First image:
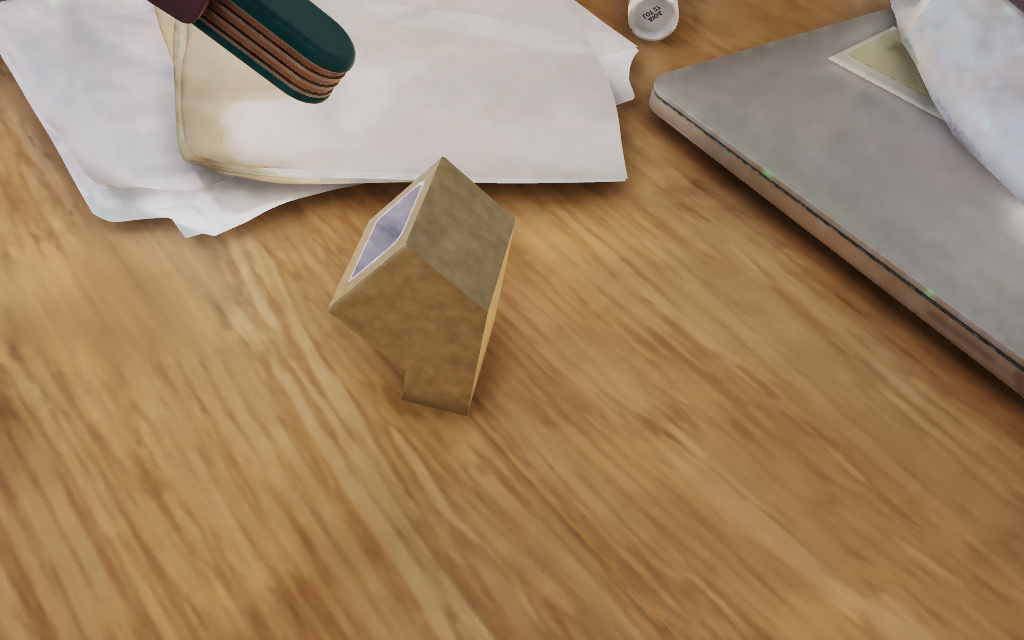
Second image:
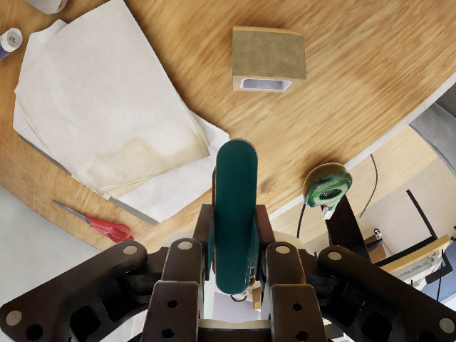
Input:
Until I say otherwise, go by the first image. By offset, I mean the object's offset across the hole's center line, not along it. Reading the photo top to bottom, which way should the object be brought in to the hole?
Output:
Toward the bottom

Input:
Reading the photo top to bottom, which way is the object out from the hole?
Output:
Toward the top

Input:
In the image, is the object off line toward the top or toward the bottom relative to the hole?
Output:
Toward the top

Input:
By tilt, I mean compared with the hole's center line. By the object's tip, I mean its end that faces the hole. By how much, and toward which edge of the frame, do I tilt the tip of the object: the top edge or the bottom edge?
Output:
3° toward the bottom edge

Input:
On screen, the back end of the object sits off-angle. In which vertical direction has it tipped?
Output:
Down

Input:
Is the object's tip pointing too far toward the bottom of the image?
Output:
No

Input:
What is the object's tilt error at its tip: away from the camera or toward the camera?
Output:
The tip is off by 3° toward the camera.

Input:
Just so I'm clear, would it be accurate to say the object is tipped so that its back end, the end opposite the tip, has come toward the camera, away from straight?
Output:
No
